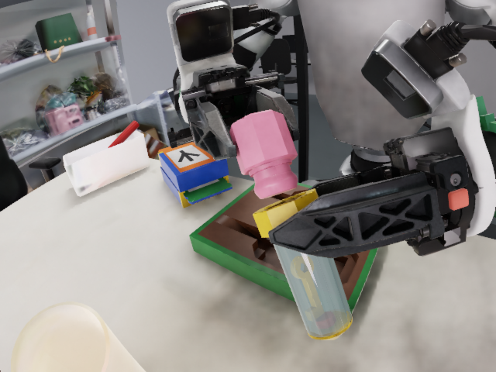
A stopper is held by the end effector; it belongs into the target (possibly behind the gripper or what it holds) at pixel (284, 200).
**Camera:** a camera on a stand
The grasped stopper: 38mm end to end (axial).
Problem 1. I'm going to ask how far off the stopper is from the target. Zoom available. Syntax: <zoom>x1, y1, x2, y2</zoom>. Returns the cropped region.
<zoom>170, 70, 330, 230</zoom>
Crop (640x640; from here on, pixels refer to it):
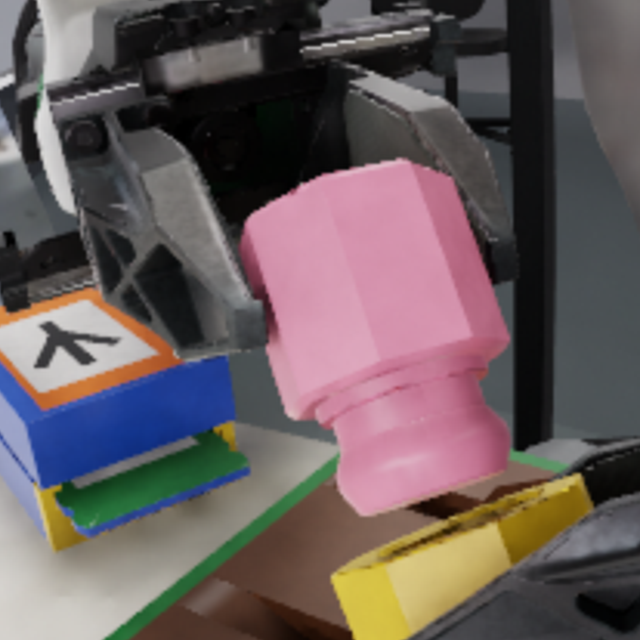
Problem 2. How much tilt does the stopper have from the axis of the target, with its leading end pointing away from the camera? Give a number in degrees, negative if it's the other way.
-4
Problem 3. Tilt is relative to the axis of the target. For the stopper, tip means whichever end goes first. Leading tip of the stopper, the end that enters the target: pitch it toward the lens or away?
Away
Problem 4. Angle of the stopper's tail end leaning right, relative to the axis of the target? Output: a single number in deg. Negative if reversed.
4
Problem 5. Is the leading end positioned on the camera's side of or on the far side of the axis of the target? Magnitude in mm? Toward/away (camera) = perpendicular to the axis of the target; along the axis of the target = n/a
Hard to tell from this view: somewhere between 27.0 mm to the camera's side and 3.0 mm to the camera's side. I'd look again from closer, or from another side.
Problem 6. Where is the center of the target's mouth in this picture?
(458, 523)
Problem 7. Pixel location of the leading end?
(435, 494)
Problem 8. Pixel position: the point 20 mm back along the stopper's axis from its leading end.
(384, 339)
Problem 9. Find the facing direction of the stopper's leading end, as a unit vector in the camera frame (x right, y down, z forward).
[0.30, 0.95, -0.10]
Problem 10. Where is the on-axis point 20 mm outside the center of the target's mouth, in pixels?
(405, 386)
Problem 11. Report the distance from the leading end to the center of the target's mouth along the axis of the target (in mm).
5.5
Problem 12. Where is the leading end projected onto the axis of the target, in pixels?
(444, 486)
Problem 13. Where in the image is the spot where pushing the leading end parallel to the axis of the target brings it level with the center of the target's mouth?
(451, 535)
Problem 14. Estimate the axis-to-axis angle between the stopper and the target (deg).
6
